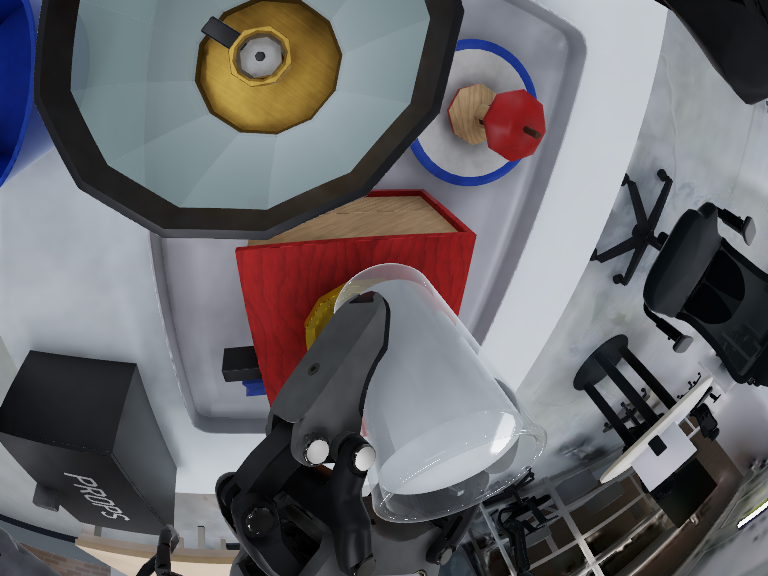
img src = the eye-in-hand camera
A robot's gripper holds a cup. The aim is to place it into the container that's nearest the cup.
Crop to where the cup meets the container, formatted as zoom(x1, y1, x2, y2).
zoom(160, 140, 560, 540)
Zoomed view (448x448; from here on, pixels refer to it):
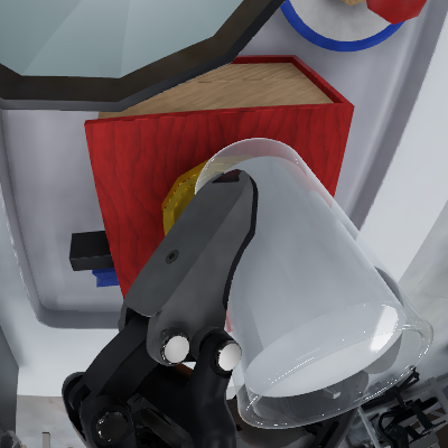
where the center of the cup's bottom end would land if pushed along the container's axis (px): (246, 177)
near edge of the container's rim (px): (211, 174)
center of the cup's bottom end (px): (250, 185)
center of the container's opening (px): (229, 217)
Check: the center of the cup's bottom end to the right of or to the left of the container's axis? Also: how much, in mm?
right, 14 mm
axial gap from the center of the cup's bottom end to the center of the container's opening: 6 mm
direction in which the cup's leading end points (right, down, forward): [-0.26, -0.53, 0.80]
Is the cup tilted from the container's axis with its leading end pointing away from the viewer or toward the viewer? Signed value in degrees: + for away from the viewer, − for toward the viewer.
1
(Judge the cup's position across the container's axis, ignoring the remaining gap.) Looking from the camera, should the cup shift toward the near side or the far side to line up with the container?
Far side
